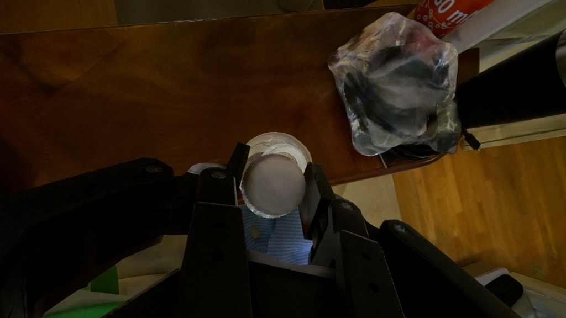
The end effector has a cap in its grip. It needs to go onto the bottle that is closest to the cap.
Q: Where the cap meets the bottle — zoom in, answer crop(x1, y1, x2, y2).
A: crop(180, 90, 330, 240)
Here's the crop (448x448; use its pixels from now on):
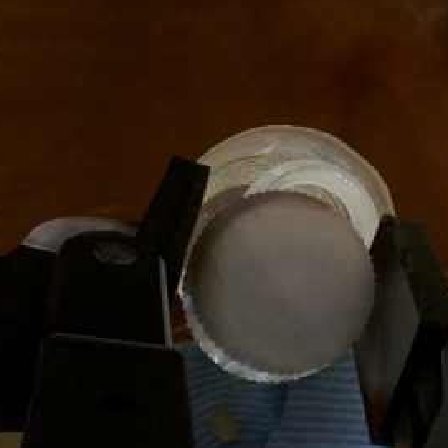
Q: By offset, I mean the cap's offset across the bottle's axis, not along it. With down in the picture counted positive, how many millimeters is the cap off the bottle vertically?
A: 13 mm
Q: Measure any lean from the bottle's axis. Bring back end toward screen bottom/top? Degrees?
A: Toward screen bottom, 11°
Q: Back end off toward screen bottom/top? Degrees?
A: Toward screen top, 11°
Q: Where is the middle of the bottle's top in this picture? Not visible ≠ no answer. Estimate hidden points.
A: (319, 226)
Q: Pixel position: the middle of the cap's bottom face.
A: (270, 294)
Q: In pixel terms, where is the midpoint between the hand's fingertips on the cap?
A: (282, 237)
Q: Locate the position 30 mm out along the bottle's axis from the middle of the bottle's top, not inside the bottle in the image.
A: (352, 213)
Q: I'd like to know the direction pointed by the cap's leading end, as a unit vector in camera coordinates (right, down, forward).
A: [-0.19, 0.28, 0.94]
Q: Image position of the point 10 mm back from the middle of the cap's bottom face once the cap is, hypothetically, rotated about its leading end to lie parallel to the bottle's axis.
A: (277, 295)
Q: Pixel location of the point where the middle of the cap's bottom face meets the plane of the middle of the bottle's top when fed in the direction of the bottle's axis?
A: (260, 292)
